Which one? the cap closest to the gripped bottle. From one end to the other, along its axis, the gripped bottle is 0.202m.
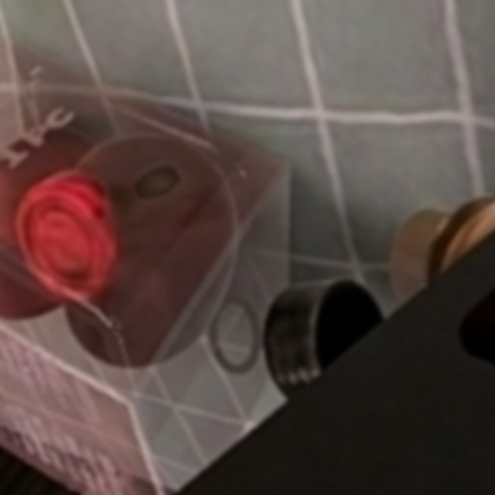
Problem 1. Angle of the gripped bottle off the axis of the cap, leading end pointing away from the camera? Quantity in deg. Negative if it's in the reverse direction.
15
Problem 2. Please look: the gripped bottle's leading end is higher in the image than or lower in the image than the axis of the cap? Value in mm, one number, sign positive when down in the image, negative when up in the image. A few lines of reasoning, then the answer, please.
Leading end at (427,258), cap at (354,343)
Gap along the axis ≈ 32.2 mm
Pushed straight in, it lands at (312,274)
Its miss has a component of 73.1 px up in the image
Scale that way ≈ 4.24 px/mm
Offset = 73.1 / 4.24 = 17.2 mm
Final answer: -17.2
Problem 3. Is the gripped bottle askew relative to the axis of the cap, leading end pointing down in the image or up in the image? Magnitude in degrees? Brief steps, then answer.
Leading end at (427,258)
10 mm back along its center line: (461,268)
If it were straight, that would be at (468,251)
The difference has a component of 15.9 px down in the image
At about 4.89 px/mm, that's 15.9 / 4.89 = 3.3 mm
Its rear end leans asin(3.3 / 10) = 19° that way, so its leading end points up in the image
Final answer: up, 19 degrees
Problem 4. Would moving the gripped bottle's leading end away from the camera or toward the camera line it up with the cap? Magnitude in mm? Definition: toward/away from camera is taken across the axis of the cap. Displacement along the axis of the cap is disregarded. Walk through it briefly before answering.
Leading end at (427,258), cap at (354,343)
Gap along the axis ≈ 32.2 mm
Pushed straight in, it lands at (312,274)
Its miss has a component of 32.1 px toward the camera
Scale that way ≈ 2.57 px/mm
Offset = 32.1 / 2.57 = 12.5 mm
Final answer: away, 12.5 mm
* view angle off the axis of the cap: 53 degrees
